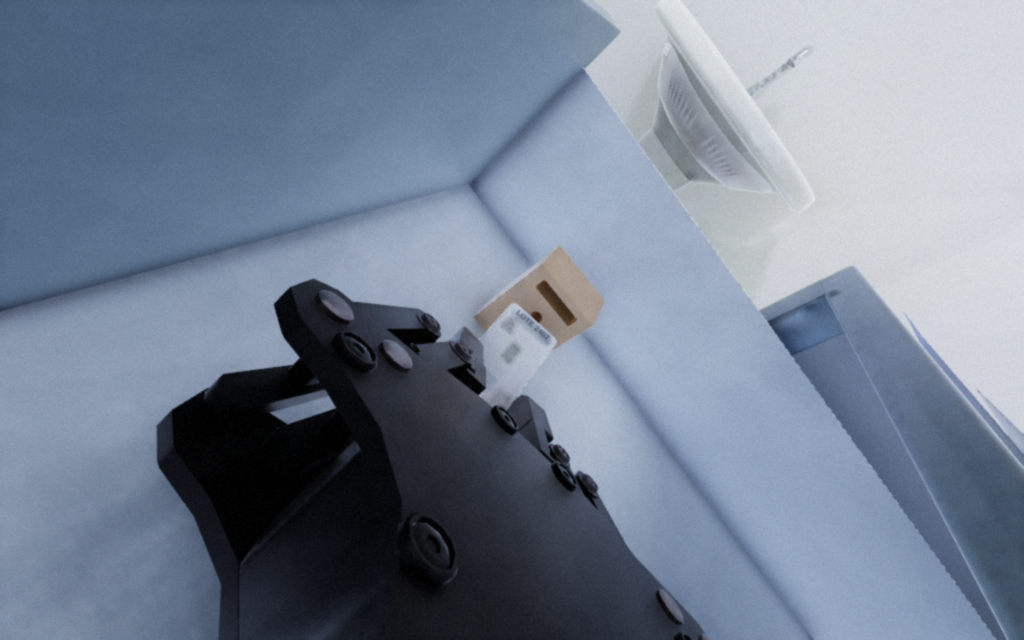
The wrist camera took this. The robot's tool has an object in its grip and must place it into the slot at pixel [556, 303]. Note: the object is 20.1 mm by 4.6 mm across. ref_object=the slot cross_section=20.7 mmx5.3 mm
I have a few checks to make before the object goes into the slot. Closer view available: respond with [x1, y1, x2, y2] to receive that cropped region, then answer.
[450, 180, 650, 380]
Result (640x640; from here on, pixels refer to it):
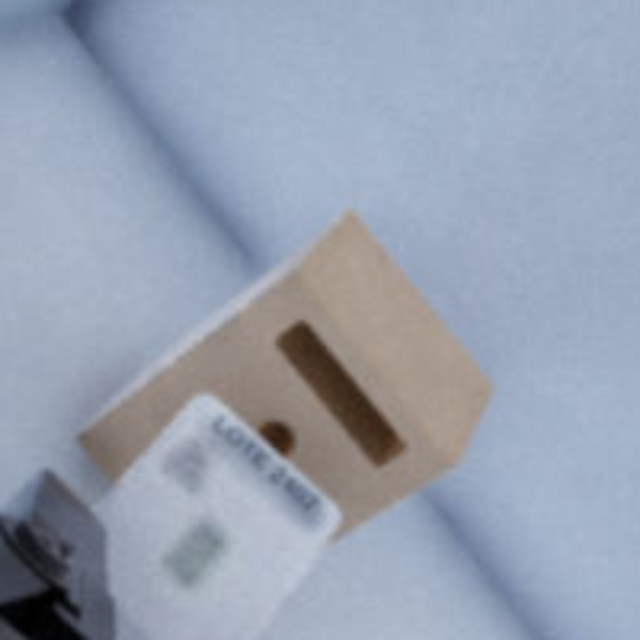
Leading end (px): x=268, y=457
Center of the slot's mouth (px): x=340, y=394
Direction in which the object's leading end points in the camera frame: [0.55, -0.64, 0.55]
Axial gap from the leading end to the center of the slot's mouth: 28.1 mm
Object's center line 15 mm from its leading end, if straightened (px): x=218, y=526
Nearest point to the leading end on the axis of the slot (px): x=267, y=501
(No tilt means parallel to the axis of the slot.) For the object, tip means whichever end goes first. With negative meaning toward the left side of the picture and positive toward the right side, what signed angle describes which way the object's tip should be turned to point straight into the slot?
-13.3°
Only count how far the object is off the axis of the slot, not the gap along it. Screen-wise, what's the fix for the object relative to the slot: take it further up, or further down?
Take it further down on the screen.
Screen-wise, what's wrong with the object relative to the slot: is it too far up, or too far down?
It's too far up on the screen.
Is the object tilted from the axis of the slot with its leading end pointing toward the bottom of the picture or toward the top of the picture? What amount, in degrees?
17.9 degrees up
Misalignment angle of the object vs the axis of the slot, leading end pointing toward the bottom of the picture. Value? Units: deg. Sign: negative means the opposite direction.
-17.9
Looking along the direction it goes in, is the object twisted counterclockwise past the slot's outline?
Yes.
